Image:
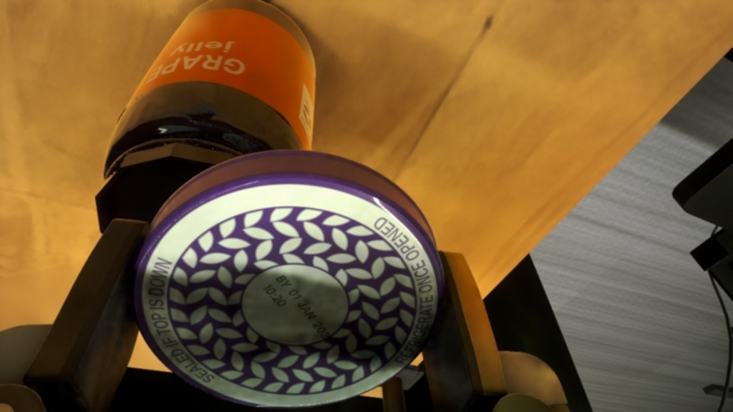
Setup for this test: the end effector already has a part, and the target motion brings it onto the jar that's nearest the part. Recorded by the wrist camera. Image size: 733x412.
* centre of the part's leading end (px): [296, 282]
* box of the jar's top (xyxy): [94, 157, 285, 284]
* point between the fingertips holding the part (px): [299, 244]
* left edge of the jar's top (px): [94, 212]
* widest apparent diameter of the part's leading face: 295 px
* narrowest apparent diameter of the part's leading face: 230 px
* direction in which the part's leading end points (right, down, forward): [-0.11, -0.50, 0.86]
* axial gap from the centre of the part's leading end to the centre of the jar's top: 41 mm
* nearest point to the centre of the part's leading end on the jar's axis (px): [159, 340]
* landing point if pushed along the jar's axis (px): [304, 173]
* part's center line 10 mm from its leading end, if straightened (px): [294, 319]
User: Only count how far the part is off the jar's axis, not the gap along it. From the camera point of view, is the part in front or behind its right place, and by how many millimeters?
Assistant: In front, 33 mm
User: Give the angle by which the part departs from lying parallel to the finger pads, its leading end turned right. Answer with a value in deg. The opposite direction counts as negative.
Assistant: 0
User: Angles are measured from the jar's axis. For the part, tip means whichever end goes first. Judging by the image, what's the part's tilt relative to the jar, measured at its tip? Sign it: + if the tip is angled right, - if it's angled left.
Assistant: 2°
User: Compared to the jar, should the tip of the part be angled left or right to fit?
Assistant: Left.
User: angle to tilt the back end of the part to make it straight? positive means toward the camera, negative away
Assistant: -13°
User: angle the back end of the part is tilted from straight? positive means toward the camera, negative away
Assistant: +13°
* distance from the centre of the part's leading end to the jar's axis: 44 mm
